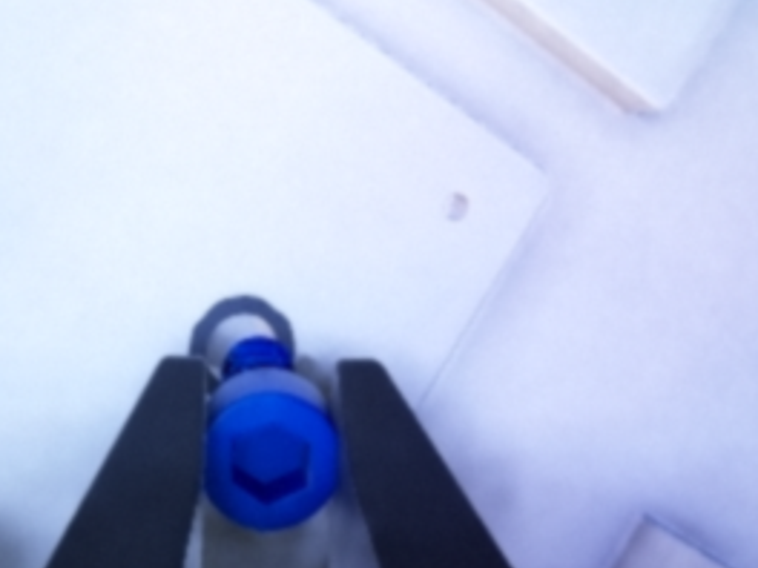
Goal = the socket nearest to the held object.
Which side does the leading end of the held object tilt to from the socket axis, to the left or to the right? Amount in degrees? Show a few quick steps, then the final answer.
Leading end at (257,370)
20 mm back along its center line: (266,430)
If it were straight, that would be at (313,421)
The difference has a component of 45.8 px to the left
At about 10.24 px/mm, that's 45.8 / 10.24 = 4.5 mm
Its tail end leans asin(4.5 / 20) = 13° that way, so its leading end points to the right
Final answer: Right, 13°
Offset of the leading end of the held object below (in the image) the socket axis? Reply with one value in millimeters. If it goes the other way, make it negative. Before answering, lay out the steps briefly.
Leading end at (257,370), socket at (242,351)
Gap along the axis ≈ 8.0 mm
Pushed straight in, it lands at (240,353)
Its miss has a component of 2.4 px toward the bottom of the picture
Scale that way ≈ 8.3 px/mm
Offset = 2.4 / 8.3 = 0.3 mm
Final answer: +0.3
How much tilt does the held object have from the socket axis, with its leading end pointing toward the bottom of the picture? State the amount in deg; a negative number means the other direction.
-2
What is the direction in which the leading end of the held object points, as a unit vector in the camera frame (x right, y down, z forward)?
[-0.05, -0.12, 0.99]
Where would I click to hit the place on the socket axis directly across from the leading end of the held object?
(260,367)
